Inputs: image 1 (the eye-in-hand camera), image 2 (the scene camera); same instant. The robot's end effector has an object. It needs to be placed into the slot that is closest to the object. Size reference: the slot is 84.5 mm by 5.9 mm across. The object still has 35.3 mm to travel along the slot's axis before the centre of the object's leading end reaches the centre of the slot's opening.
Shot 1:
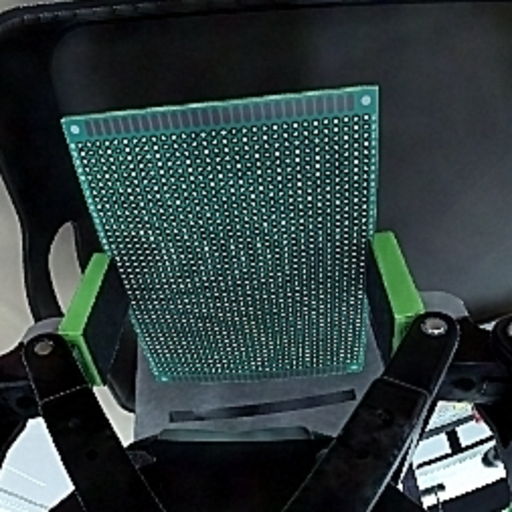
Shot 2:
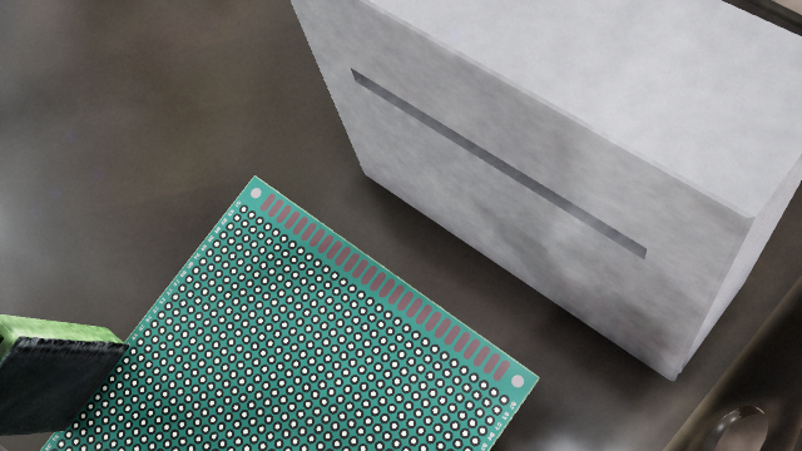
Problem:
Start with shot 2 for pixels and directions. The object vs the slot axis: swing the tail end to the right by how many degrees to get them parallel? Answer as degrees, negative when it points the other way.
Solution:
-4
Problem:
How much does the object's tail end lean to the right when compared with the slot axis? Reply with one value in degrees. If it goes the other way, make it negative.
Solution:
4
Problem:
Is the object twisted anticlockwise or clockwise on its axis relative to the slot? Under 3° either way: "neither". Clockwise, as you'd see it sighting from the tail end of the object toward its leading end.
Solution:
Clockwise
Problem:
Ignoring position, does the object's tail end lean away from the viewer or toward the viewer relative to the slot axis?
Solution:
Away
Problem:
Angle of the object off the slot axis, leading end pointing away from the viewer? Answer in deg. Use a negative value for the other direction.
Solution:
-7
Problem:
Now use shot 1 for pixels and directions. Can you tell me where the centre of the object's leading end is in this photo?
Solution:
(259, 379)
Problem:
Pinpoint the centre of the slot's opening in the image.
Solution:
(262, 409)
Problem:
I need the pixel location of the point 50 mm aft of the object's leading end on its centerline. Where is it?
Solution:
(245, 298)
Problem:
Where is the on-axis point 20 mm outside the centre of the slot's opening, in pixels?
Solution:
(260, 393)
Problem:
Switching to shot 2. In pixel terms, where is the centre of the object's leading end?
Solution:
(388, 269)
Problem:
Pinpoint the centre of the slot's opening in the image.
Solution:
(486, 156)
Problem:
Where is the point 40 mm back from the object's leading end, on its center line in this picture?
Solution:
(277, 419)
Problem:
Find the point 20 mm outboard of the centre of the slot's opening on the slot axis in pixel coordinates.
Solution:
(432, 219)
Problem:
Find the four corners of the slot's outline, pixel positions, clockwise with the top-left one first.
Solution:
(350, 67), (647, 248), (644, 260), (355, 81)
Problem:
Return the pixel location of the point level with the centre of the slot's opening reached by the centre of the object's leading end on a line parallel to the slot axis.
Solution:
(485, 155)
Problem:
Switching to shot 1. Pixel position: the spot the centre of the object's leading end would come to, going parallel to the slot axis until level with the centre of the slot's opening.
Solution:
(263, 409)
